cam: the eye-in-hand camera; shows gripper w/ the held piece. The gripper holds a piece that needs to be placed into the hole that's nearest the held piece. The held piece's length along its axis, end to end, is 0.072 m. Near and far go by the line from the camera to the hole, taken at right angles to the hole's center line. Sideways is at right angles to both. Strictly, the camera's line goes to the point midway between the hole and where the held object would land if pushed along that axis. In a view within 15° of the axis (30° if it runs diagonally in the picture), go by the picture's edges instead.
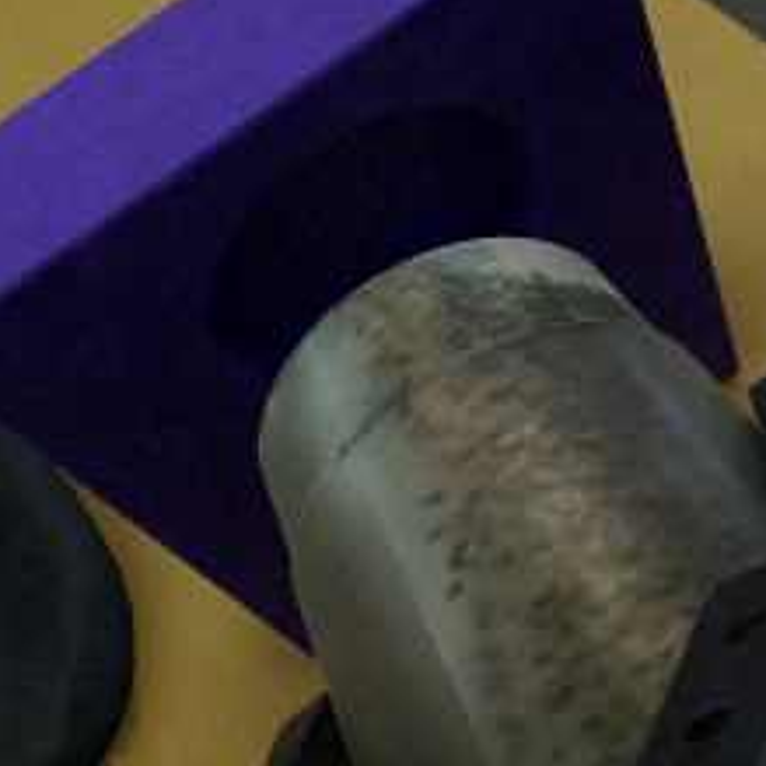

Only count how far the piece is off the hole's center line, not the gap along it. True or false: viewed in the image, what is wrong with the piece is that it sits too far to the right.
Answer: False
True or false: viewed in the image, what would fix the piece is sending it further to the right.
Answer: True
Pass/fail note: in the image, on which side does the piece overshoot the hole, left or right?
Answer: Left
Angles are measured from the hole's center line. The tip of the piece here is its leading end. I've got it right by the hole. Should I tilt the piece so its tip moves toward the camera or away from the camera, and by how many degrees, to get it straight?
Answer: Tip toward the camera, 4°
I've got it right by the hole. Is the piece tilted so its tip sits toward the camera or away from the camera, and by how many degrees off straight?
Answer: Tip away from the camera, 4°
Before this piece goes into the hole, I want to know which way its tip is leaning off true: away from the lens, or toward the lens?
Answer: Away from the lens
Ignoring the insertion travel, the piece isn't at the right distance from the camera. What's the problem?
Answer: It's too close to the camera.
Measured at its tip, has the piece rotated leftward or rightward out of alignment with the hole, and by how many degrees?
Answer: Rightward, 3°
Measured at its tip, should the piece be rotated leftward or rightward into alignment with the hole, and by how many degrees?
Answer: Leftward, 3°
